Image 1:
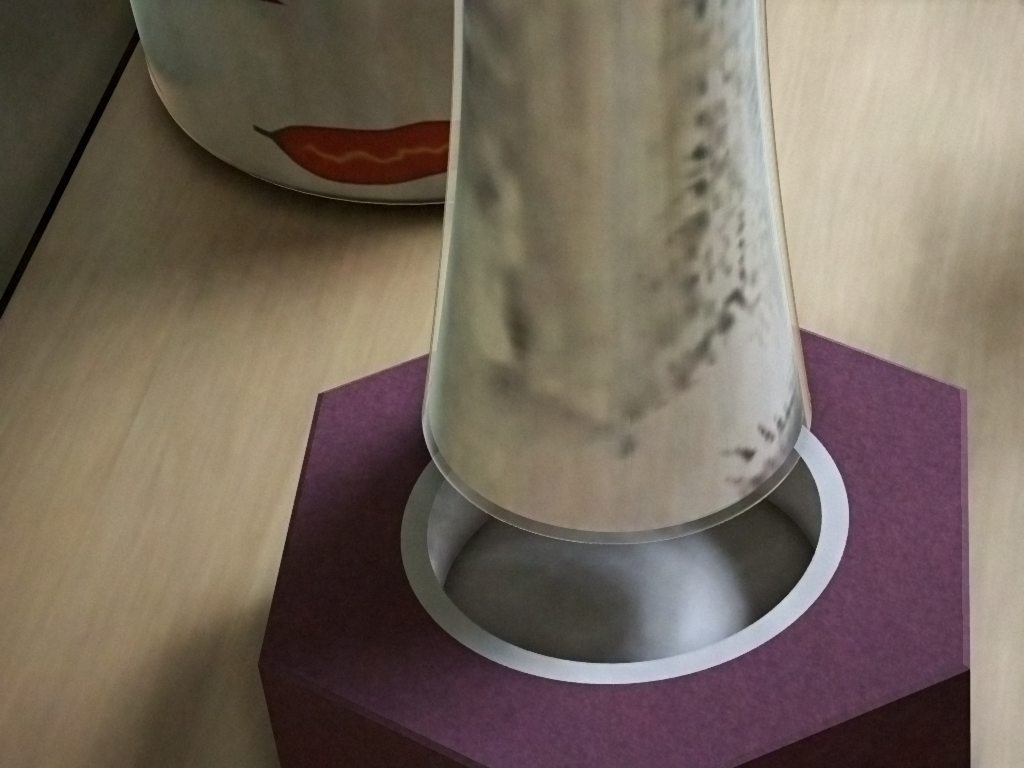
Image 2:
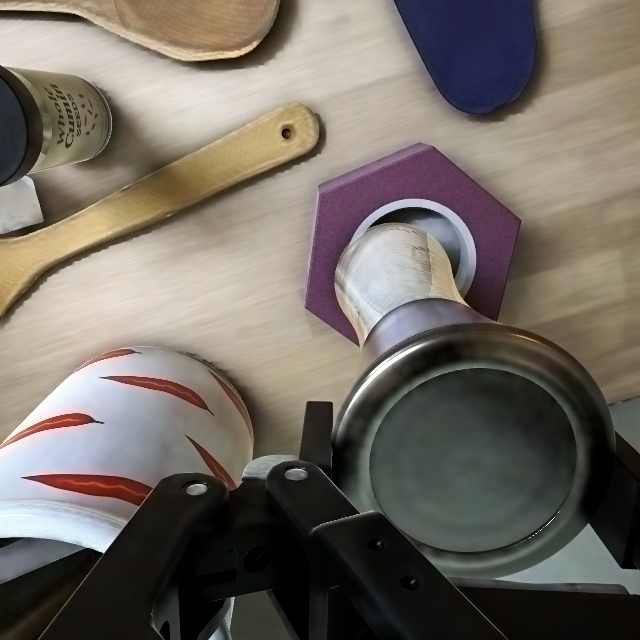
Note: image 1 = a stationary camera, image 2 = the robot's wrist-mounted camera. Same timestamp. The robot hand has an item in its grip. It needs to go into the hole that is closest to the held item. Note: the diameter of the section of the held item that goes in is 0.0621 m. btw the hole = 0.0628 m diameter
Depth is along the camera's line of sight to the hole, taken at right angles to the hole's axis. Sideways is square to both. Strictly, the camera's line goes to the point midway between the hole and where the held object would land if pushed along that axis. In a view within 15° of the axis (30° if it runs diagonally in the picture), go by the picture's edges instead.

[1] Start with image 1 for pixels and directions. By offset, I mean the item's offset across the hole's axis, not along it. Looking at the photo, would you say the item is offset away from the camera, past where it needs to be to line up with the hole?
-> Yes
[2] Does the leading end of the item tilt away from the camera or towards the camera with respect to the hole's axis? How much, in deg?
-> 1 deg towards
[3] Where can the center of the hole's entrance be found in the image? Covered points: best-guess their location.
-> [623, 520]
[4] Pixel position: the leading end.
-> [616, 415]
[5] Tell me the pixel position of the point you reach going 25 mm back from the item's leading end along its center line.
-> [614, 293]
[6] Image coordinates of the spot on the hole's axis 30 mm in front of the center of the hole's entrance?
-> [608, 378]
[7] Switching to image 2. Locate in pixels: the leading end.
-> [393, 281]
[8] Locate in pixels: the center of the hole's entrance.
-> [411, 265]
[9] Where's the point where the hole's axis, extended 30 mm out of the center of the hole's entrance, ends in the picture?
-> [421, 279]
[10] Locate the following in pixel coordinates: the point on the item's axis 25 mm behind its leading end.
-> [397, 292]
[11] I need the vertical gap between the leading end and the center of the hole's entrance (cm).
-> 1.10
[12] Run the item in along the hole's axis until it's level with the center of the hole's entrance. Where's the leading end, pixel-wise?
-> [390, 275]
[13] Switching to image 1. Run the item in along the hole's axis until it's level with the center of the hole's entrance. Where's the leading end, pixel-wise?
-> [621, 466]
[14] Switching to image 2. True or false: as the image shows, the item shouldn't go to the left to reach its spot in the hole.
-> True
